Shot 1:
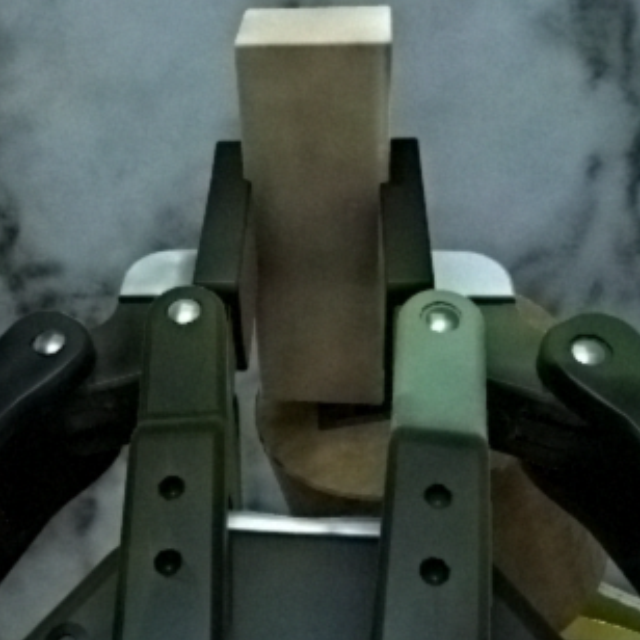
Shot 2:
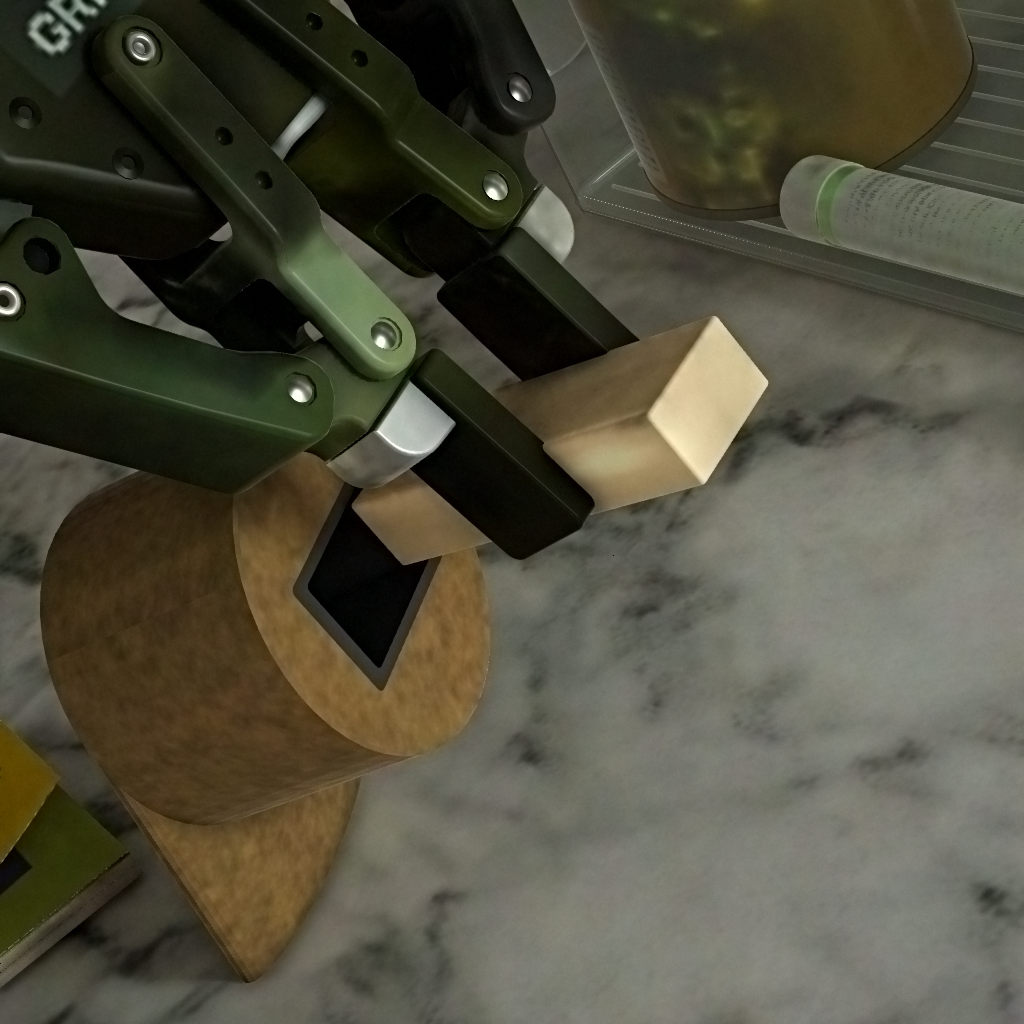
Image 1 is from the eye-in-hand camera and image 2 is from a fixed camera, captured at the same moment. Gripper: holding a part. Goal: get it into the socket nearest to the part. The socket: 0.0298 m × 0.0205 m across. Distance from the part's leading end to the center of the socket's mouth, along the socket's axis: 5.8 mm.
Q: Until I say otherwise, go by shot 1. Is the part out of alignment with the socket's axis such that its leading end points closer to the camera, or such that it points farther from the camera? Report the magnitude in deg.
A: Farther, 6°
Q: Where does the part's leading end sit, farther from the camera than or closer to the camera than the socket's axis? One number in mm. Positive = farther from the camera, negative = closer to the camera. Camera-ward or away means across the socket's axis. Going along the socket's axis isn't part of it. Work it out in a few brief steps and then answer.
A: Shot 1: leading end at (323, 377), socket at (405, 374)
Shot 2: leading end at (409, 490), socket at (370, 572)
Let g be the gap along the axis, d the offset away from shot 1's camera, and s the offset to the right in shot 1
s ≈ -16.2 mm
In shot 1 it looks 3.7 mm out along the axis: 0.77 g + 0.63 d + 0.03 s = 3.7
In shot 2 it looks -10.7 mm across the axis (down is positive): 0.76 d + 0.65 s = -10.7
Solving: g = 5.6 mm, d = -0.2 mm
=> -0.2
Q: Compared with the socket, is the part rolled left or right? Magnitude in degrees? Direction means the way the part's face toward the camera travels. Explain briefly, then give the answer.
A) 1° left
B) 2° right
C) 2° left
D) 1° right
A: Across its leading end, its midline runs from (264, 374) to (383, 379)
Matched to the socket, that would run from (264, 376) to (383, 378)
So it's rolled about 2° left
=> C
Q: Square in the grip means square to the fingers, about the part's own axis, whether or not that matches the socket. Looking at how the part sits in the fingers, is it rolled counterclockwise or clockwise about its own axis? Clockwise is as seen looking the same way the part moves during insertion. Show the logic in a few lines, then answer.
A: Across its leading end, its midline runs from (264, 374) to (383, 379)
Square in the fingers, that would run from (264, 376) to (383, 378)
So it's rolled about 2° clockwise
=> Clockwise
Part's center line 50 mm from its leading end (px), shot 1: (317, 167)
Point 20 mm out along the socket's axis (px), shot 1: (381, 297)
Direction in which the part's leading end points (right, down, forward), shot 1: [0.08, 0.84, 0.54]
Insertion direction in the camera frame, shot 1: [0.33, 0.84, 0.44]
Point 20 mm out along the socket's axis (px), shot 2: (456, 536)
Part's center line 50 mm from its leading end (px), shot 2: (596, 433)
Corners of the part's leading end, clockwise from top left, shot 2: (417, 413), (469, 474), (402, 567), (348, 506)
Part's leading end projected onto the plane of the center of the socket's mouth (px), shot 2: (385, 500)
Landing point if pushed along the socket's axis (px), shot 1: (330, 398)
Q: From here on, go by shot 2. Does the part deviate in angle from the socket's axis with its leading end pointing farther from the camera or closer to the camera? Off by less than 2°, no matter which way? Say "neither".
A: Farther
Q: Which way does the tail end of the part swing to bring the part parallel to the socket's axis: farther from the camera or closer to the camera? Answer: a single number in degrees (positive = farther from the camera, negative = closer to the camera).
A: 15
